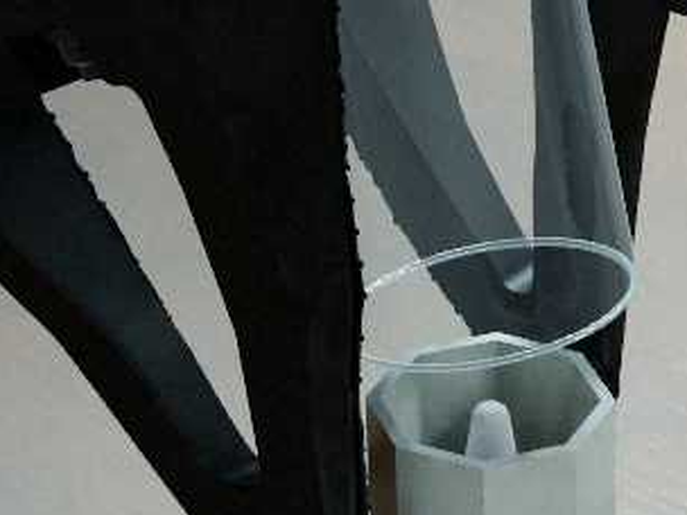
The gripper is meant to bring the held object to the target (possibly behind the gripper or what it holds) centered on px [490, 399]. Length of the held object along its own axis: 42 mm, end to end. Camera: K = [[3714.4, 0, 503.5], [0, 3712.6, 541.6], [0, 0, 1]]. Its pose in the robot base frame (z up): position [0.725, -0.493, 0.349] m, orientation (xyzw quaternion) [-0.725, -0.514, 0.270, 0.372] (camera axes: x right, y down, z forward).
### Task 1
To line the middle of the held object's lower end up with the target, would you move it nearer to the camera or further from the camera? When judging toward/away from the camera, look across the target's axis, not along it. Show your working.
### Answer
Bottom at [487, 306], target at [490, 399]
Gap along the axis ≈ 11.6 mm
Pushed straight on, it lands at [488, 402]
Its miss has a component of 3.6 px nearer to the camera
Scale that way ≈ 5.32 px/mm
Offset = 3.6 / 5.32 = 0.7 mm
Answer: Further
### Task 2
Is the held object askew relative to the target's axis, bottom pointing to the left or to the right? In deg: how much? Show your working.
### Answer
Bottom at [487, 306]
30 mm back along its center line: [432, 26]
If it were straight, that would be at [483, 40]
The difference has a component of 51.6 px to the left
At about 10.34 px/mm, that's 51.6 / 10.34 = 5.0 mm
Its tail end leans asin(5.0 / 30) = 10° that way, so its bottom points to the right
Answer: Right, 10°
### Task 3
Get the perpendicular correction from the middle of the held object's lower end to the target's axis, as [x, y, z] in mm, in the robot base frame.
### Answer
[-0.6, 0.4, 0.0]
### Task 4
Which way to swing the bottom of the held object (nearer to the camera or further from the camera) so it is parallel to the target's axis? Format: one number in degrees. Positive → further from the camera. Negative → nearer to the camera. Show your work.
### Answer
If it were straight, the held object would be seen about 58° from end-on
It's seen about 67° from end-on
Its tail end leans 67 - 58 = 9° further from the camera, so its bottom points nearer to the camera
Answer: 9
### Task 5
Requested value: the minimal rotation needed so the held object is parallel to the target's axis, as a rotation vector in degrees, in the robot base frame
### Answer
[-6, 11, 0]
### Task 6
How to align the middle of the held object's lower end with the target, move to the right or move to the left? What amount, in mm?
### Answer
Right, 0.2 mm
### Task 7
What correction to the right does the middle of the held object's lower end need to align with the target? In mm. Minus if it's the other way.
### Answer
0.2
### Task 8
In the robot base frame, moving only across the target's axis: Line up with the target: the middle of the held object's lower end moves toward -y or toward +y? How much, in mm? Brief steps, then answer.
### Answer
Move to the right ≈ 0.2 mm, along [0.32, 0.95, 0.00]
Move further from the camera ≈ 0.7 mm, along [-0.95, 0.32, 0.00]
y: 0.2 × 0.95 + 0.7 × 0.32 = 0.4 mm
Answer: +y, 0.4 mm
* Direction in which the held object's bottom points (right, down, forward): [0.18, 0.88, 0.44]
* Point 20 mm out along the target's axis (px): [488, 230]
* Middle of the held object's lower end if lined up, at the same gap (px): [489, 302]
